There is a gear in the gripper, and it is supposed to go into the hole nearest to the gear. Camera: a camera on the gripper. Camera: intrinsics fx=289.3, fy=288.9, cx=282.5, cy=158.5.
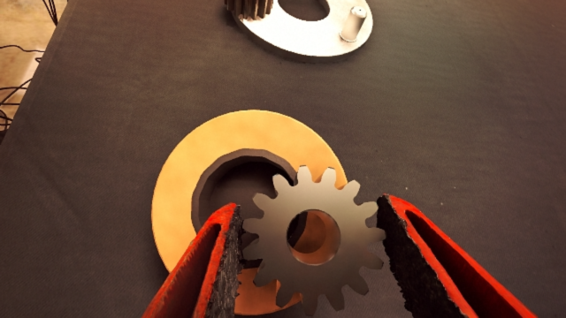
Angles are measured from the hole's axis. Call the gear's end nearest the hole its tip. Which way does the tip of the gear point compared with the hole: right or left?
Left
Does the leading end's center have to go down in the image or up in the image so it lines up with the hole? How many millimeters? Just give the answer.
9.7 mm up
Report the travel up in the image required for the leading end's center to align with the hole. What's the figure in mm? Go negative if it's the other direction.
9.7
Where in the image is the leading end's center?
(305, 232)
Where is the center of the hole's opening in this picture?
(248, 206)
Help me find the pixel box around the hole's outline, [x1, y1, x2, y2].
[198, 155, 300, 259]
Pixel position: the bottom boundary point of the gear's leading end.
(306, 293)
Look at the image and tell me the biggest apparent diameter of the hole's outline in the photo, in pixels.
105
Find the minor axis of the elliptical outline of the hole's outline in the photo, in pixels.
101
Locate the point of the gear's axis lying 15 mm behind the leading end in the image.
(310, 234)
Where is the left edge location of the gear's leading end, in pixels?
(248, 232)
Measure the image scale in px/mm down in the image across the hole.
2.4
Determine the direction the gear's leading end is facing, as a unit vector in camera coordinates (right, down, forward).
[-0.01, 0.20, 0.98]
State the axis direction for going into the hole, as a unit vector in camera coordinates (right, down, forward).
[0.08, 0.17, 0.98]
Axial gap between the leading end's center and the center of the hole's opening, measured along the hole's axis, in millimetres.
Hard to tell from nearly end-on: probably 1 to 14 mm. A side view would help.
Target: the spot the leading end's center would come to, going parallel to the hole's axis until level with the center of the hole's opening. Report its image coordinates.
(306, 230)
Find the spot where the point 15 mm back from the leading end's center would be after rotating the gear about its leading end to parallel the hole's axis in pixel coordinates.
(305, 235)
